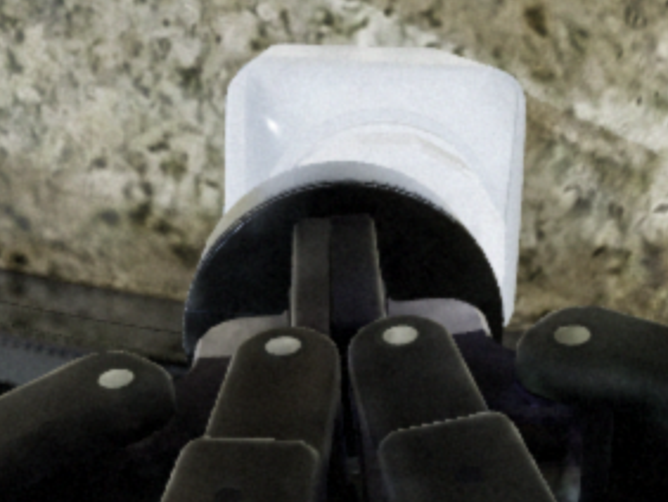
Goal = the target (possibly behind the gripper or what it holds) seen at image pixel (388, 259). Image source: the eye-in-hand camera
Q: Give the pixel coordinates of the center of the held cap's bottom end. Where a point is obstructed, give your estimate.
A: x=339, y=298

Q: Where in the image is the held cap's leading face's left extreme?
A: x=198, y=321

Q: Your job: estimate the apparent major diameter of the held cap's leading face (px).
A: 285 px

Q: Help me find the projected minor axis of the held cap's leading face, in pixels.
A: 261 px

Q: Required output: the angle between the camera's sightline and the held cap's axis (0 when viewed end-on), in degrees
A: 20 degrees

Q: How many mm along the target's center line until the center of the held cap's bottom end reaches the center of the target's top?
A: 10.0 mm

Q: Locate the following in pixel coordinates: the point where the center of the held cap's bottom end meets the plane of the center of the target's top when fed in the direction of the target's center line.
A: x=338, y=281

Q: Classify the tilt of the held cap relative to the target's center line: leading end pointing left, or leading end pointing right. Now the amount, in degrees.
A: Left, 1 degree

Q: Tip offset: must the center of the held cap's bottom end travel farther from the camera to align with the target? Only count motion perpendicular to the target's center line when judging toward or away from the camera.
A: No

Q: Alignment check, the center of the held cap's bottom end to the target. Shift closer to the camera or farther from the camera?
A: Closer

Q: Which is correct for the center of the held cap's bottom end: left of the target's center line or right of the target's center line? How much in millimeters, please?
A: Left, 10.9 mm
